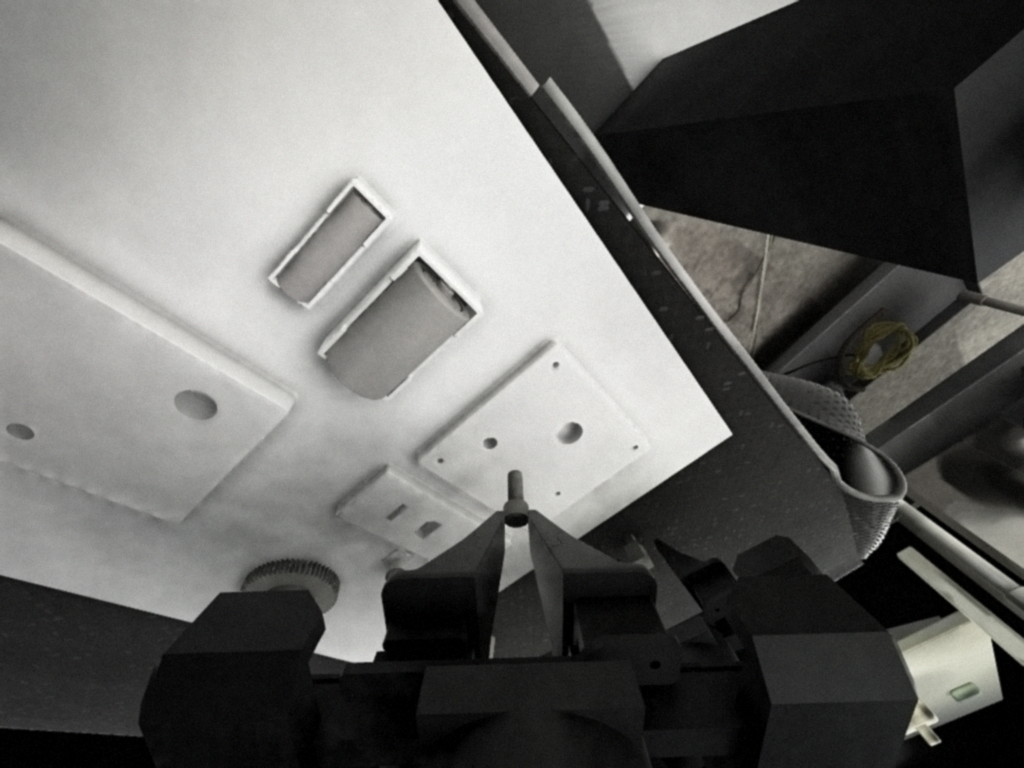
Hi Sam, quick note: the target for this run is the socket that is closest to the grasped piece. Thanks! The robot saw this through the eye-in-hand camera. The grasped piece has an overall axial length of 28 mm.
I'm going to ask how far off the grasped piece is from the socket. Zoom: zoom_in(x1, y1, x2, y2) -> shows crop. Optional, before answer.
zoom_in(450, 430, 560, 540)
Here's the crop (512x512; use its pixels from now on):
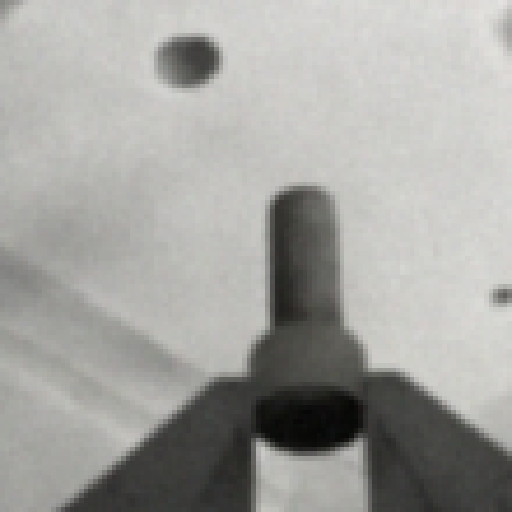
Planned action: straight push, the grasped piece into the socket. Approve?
Not yet. Tilt the grasped piece's rear end 9° right and 3° toward the camera, pivoting on its leading end. Shift the grasped piece 10.1 mm left and 2.2 mm toward the camera. Then slide it straight in.
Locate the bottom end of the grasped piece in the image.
(302, 208)
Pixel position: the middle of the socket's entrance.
(186, 63)
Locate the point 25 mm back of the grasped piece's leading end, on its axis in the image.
(308, 393)
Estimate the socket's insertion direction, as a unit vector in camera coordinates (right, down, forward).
[-0.17, -0.52, 0.84]
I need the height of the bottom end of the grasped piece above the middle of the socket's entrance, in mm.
27.4 mm
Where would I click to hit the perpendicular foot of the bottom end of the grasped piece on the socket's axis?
(215, 215)
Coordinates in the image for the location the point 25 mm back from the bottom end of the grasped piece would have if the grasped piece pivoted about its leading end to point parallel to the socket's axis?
(345, 380)
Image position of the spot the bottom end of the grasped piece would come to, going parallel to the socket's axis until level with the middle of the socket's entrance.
(264, 57)
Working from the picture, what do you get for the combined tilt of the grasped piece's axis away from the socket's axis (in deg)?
10°
